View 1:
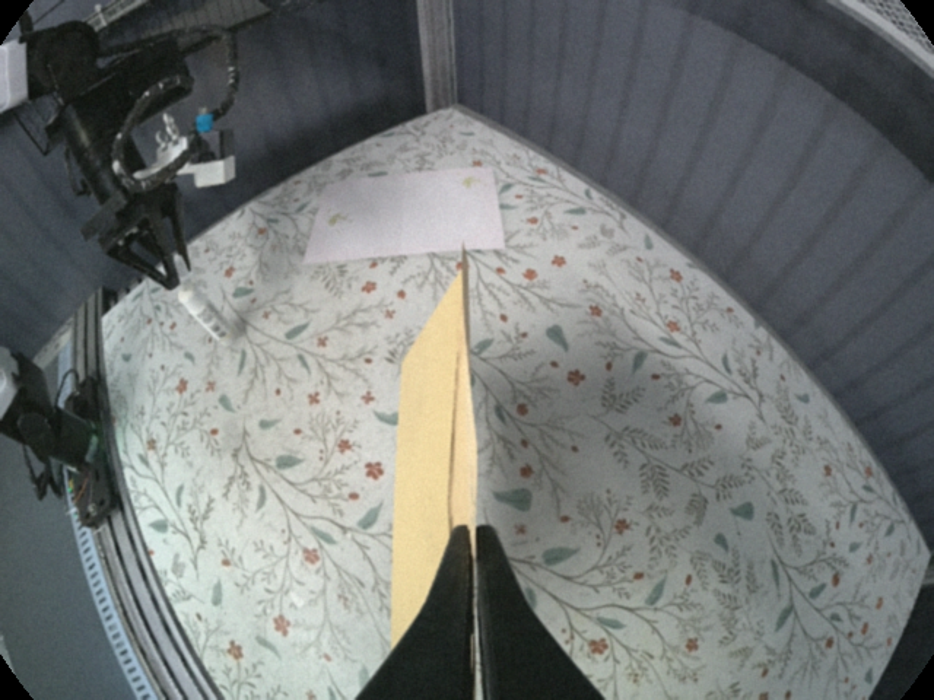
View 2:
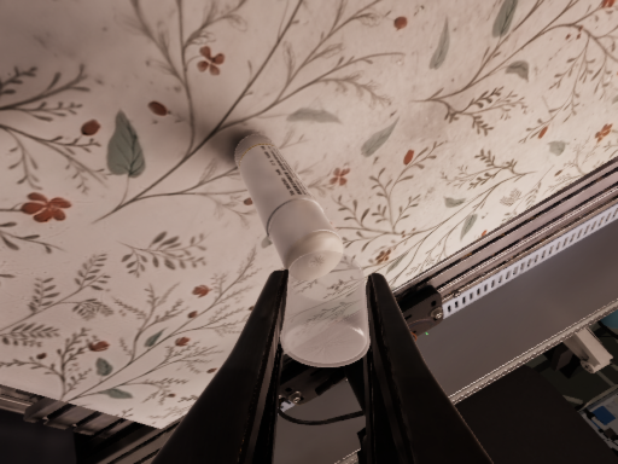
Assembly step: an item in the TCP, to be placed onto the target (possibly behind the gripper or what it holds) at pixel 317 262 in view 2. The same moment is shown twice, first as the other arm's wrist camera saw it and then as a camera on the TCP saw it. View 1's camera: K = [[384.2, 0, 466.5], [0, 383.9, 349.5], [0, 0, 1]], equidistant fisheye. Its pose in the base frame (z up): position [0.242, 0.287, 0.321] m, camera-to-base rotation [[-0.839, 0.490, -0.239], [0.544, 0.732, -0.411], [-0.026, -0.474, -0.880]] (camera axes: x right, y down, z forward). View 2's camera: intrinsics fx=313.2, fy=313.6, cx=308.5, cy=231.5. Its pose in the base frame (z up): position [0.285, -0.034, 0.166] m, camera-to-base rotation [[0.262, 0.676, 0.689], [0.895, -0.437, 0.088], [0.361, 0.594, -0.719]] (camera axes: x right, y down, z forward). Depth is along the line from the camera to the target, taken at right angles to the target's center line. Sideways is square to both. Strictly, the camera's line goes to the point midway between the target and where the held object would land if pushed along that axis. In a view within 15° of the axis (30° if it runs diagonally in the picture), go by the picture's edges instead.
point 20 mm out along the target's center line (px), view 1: (174, 277)
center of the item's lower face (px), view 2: (325, 278)
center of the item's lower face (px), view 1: (181, 284)
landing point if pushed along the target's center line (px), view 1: (185, 289)
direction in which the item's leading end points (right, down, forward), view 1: [0.14, 0.77, 0.62]
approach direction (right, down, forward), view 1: [0.03, 0.47, 0.88]
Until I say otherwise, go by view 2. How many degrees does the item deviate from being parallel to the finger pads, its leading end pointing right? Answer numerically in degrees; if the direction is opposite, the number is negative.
-0.1
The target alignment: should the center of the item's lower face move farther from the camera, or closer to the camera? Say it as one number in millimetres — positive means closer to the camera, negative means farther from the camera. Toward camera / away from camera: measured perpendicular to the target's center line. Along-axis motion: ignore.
0
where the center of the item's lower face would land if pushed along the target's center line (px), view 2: (317, 263)
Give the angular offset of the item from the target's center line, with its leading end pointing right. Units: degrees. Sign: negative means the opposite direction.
22.4
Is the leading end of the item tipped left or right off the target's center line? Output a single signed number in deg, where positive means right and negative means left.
22.4
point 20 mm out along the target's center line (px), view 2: (342, 304)
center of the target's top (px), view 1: (185, 289)
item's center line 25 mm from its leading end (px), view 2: (324, 345)
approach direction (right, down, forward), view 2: [-0.36, -0.59, 0.72]
